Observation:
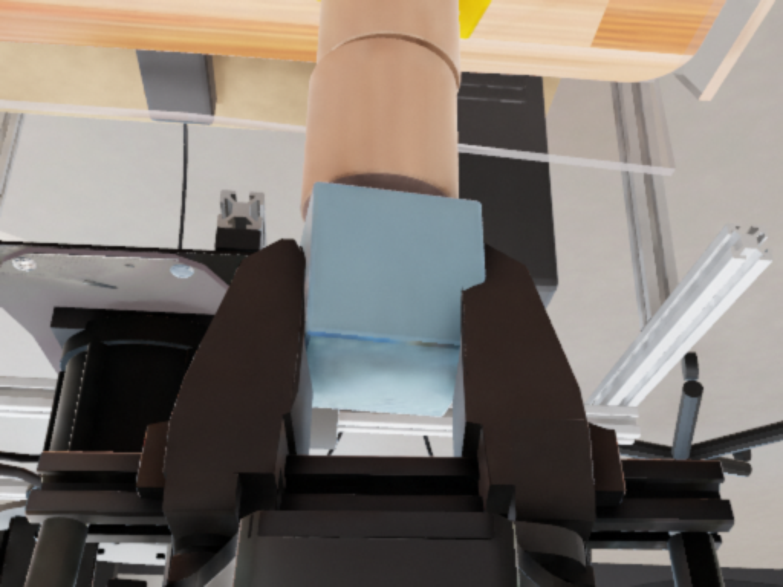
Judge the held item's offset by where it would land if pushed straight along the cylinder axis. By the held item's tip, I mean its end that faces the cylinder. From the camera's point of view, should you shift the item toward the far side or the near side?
The near side
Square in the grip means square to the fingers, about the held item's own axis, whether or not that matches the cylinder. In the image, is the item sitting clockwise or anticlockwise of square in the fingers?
clockwise
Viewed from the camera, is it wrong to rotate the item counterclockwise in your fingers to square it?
No
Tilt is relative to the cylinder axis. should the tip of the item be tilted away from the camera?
no
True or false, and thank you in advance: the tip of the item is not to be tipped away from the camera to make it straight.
True
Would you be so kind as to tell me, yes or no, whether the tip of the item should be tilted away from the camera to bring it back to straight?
No
